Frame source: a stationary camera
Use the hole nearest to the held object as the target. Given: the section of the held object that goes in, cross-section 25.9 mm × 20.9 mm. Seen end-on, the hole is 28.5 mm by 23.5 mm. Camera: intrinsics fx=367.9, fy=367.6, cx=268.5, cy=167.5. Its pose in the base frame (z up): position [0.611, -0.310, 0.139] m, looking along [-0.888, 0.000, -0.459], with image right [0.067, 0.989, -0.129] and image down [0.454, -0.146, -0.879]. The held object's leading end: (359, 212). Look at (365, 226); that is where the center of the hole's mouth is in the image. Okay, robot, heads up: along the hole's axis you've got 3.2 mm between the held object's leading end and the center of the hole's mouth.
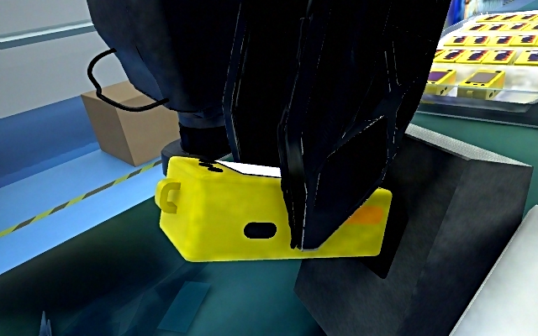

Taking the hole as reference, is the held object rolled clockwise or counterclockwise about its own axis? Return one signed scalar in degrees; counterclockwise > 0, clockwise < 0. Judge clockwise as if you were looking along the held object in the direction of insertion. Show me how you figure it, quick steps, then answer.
Across its leading end, its midline runs from (353, 242) to (365, 182)
Matched to the hole, that would run from (349, 239) to (369, 184)
So it's rolled about 11° counterclockwise
Answer: +11
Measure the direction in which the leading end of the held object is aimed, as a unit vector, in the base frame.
[-0.35, 0.83, -0.43]
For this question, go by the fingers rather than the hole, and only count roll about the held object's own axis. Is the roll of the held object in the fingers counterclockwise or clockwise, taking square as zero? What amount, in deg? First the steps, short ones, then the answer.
Across its leading end, its midline runs from (353, 242) to (365, 182)
Square in the fingers, that would run from (350, 240) to (368, 183)
So it's rolled about 7° counterclockwise
Answer: Counterclockwise, 7 degrees
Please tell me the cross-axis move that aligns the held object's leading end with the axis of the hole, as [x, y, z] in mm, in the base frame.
[2.0, -1.0, -4.0]
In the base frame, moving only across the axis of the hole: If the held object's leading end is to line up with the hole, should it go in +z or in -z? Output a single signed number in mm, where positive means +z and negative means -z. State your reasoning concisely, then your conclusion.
Move down in the image ≈ 4.5 mm, along [0.57, -0.14, -0.81]
Move away from the camera ≈ 0.8 mm, along [-0.74, -0.51, -0.44]
z: 4.5 × -0.81 + 0.8 × -0.44 = -4.0 mm
Answer: -4.0
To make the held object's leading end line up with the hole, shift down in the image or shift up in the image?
Down
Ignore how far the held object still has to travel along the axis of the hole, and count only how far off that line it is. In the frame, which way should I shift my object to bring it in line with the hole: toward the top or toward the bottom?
bottom
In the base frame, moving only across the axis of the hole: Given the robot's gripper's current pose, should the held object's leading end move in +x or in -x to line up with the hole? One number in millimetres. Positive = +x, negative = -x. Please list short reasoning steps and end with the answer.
Move down in the image ≈ 4.5 mm, along [0.57, -0.14, -0.81]
Move away from the camera ≈ 0.8 mm, along [-0.74, -0.51, -0.44]
x: 4.5 × 0.57 + 0.8 × -0.74 = 2.0 mm
Answer: +2.0
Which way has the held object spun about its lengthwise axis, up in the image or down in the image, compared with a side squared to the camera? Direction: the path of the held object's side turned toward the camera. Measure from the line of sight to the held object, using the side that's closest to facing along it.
Down
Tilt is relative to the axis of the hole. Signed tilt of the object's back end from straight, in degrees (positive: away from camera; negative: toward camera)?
-2°
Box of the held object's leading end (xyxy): [328, 175, 396, 256]
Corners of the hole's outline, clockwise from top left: (349, 176), (410, 215), (383, 283), (330, 235)
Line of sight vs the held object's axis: 45 degrees
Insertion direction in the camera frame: [0.87, 0.07, 0.49]
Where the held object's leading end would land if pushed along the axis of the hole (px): (366, 212)
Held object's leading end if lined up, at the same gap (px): (358, 226)
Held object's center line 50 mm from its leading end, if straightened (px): (214, 211)
